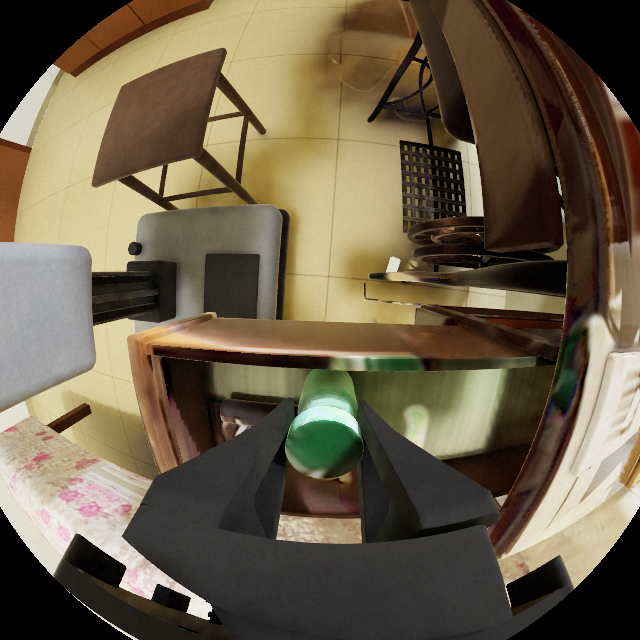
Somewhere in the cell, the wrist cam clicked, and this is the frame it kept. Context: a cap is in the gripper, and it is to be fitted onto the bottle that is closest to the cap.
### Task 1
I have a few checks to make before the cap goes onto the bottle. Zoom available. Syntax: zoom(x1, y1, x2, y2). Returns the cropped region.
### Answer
zoom(280, 380, 380, 480)
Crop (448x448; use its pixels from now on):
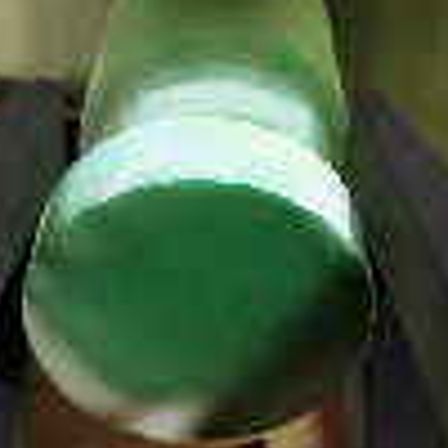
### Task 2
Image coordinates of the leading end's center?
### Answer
(200, 252)
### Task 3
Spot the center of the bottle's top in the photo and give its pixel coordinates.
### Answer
(212, 216)
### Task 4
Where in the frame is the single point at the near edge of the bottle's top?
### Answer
(216, 107)
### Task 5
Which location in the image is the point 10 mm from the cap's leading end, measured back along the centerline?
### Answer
(198, 318)
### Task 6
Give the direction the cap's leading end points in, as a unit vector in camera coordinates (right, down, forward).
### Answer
[0.03, -0.15, 0.99]
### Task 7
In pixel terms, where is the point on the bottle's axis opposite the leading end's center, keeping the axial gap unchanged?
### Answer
(210, 270)
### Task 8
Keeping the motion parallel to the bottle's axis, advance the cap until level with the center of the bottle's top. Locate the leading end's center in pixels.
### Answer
(203, 198)
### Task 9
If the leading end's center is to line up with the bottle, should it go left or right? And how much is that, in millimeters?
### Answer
1 mm right
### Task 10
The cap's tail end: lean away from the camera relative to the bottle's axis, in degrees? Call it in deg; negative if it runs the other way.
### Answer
0
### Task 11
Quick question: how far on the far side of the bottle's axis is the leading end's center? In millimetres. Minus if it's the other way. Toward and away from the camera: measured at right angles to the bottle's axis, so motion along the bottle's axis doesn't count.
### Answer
-2
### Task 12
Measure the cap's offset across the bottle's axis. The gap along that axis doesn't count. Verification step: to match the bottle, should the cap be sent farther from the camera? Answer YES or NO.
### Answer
YES
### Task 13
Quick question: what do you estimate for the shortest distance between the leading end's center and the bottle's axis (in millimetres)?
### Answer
2
